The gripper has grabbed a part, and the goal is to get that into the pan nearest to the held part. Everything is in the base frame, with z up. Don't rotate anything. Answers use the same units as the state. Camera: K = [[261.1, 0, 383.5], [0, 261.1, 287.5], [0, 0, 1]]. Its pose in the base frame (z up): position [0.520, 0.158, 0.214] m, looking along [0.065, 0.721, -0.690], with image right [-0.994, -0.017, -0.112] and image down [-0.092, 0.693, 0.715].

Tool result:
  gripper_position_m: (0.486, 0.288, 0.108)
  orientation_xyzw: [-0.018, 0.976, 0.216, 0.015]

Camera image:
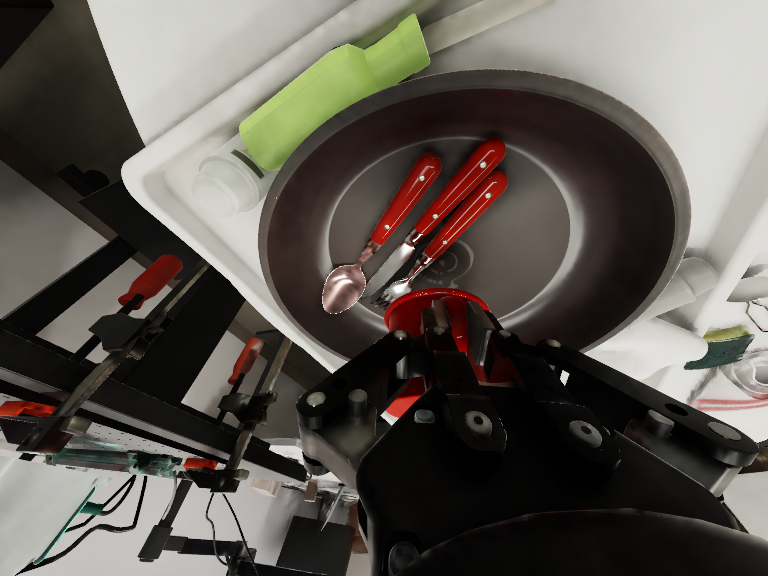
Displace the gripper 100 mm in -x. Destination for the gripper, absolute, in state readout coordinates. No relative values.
(0.386, 0.288, 0.108)
